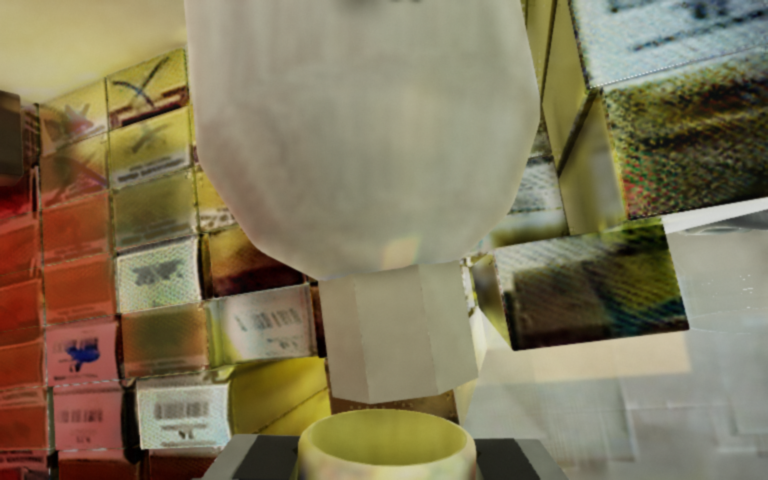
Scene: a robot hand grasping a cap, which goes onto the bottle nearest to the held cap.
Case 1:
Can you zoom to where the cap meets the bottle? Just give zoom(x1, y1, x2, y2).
zoom(270, 130, 620, 480)
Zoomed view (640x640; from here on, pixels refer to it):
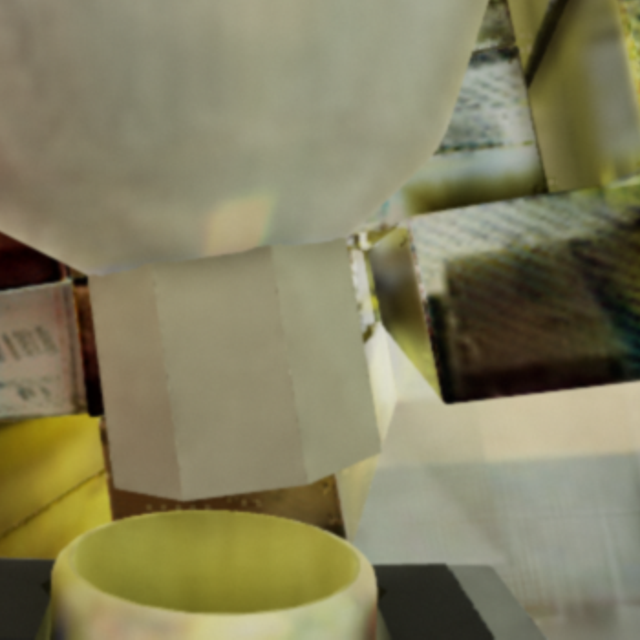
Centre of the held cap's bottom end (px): (214, 552)
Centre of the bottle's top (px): (248, 457)
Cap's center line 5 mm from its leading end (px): (213, 602)
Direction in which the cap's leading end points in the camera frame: [0.02, -0.99, 0.13]
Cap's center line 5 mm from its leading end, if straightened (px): (220, 601)
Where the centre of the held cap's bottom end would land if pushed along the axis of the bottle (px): (200, 458)
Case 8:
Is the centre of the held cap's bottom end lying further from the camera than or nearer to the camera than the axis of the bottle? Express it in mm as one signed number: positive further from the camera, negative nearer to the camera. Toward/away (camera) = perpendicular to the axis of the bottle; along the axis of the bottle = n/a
3
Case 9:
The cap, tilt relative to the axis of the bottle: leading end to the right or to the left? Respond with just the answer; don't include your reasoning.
Right
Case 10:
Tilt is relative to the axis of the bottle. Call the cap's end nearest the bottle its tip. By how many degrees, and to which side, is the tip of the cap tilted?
10° to the right
